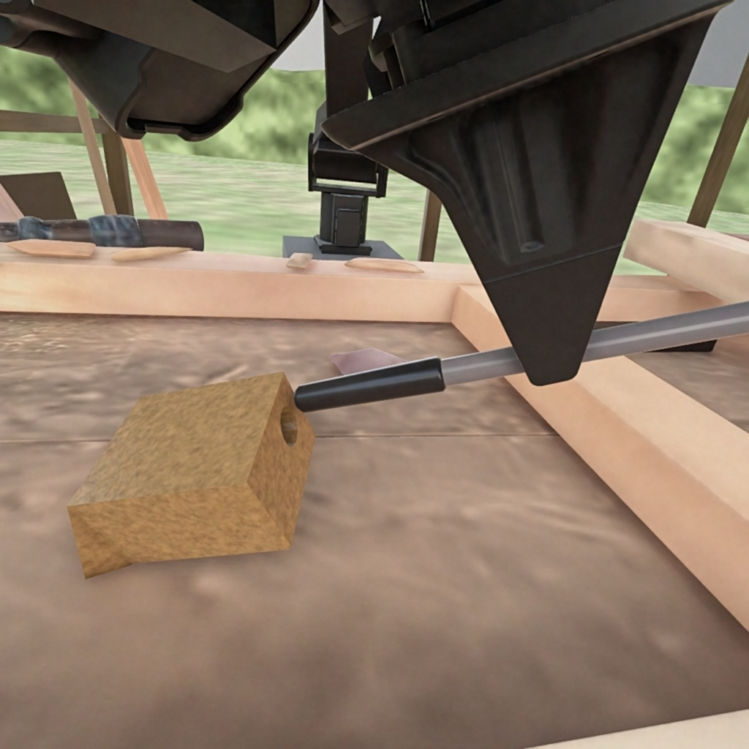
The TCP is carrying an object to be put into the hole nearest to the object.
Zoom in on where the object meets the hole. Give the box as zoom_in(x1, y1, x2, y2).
zoom_in(250, 310, 420, 480)
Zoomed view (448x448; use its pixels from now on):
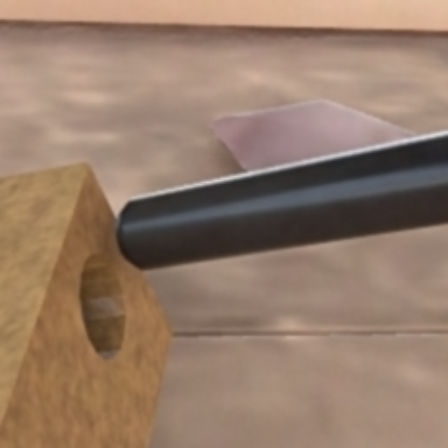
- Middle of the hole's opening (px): [103, 305]
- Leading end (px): [127, 237]
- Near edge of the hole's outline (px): [80, 310]
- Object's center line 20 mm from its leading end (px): [296, 205]
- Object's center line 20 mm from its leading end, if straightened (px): [297, 209]
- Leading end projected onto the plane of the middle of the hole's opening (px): [90, 242]
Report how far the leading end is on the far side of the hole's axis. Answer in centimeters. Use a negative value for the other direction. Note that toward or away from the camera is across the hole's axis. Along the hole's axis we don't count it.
-0.1
